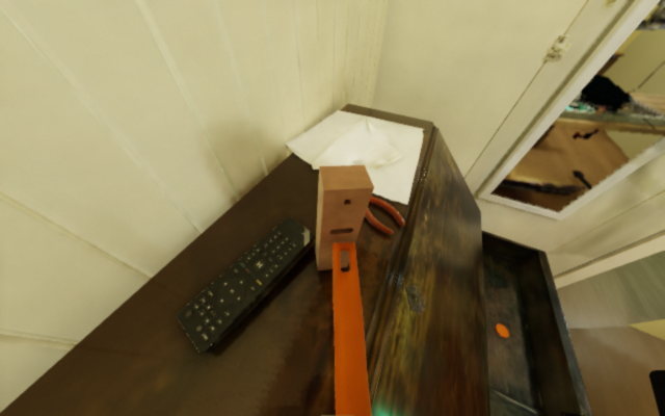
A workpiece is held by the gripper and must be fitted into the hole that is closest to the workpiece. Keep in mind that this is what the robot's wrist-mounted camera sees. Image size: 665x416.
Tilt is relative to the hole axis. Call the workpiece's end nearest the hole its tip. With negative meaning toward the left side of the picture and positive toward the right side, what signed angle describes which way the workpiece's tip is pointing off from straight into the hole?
+7°

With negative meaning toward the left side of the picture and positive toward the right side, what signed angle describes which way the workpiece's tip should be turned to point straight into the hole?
-7°

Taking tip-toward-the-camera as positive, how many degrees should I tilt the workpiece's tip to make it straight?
7 degrees

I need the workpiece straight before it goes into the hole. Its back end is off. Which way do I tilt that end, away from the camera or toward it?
Away from the camera.

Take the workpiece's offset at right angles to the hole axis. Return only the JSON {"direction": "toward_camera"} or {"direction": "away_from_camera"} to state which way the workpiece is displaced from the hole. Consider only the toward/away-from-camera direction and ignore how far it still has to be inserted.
{"direction": "away_from_camera"}

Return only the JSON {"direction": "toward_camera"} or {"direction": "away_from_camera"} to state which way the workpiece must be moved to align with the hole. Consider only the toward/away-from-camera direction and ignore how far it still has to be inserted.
{"direction": "toward_camera"}
